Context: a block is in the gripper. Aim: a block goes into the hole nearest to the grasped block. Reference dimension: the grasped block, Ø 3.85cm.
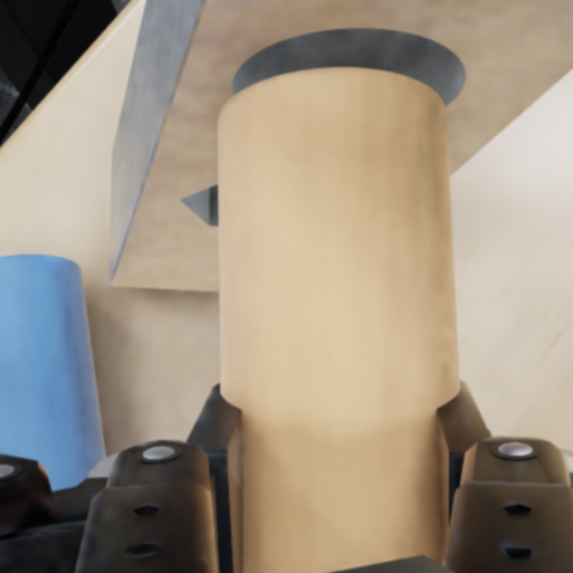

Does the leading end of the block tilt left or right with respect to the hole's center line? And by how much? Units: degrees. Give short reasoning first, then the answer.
Leading end at [331, 119]
50 mm back along its center line: [339, 416]
If it were straight, that would be at [337, 416]
The difference has a component of 2.8 px right
At about 6.33 px/mm, that's 2.8 / 6.33 = 0.4 mm
Its tail end leans asin(0.4 / 50) = 0° that way
Answer: 0 degrees
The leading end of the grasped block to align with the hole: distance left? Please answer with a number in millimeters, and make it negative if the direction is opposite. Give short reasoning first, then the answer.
Leading end at [331, 119], hole at [348, 87]
Gap along the axis ≈ 5.5 mm
Pushed straight in, it lands at [330, 88]
Its miss has a component of 17.4 px left
Scale that way ≈ 5.97 px/mm
Offset = 17.4 / 5.97 = 2.9 mm
Answer: -2.9
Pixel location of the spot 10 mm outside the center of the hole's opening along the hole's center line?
[349, 143]
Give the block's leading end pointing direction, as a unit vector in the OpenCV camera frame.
[-0.02, -0.98, 0.18]
